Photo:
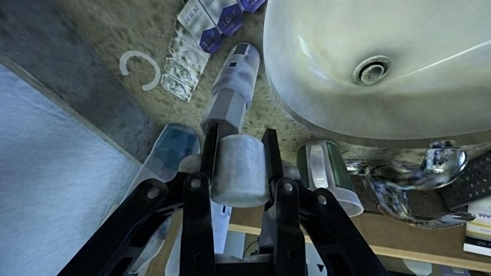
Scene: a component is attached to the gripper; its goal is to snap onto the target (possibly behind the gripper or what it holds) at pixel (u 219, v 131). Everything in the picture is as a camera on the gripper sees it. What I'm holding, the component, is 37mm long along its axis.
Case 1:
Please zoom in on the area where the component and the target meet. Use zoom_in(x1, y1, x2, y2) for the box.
zoom_in(160, 80, 290, 210)
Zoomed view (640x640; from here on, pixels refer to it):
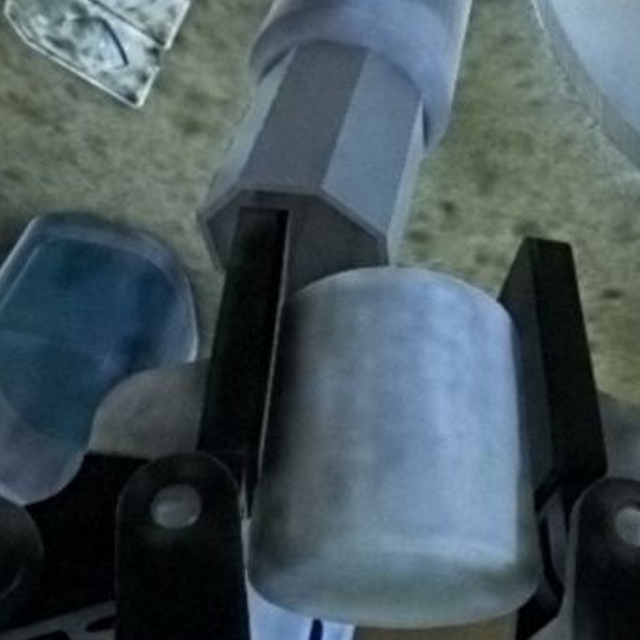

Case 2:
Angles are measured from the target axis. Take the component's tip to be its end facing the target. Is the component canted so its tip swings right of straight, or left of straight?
Left

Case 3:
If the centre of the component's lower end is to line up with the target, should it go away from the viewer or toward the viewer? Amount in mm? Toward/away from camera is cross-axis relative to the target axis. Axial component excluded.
toward, 2.1 mm

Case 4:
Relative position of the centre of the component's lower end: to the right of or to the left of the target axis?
right
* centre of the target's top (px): x=295, y=253
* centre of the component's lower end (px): x=395, y=334
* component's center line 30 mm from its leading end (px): x=389, y=540
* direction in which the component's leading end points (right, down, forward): [0.00, -0.79, 0.61]
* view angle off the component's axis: 56°
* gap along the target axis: 7.7 mm
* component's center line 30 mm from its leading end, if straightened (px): x=352, y=535
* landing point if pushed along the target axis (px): x=404, y=293
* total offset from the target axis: 17.4 mm
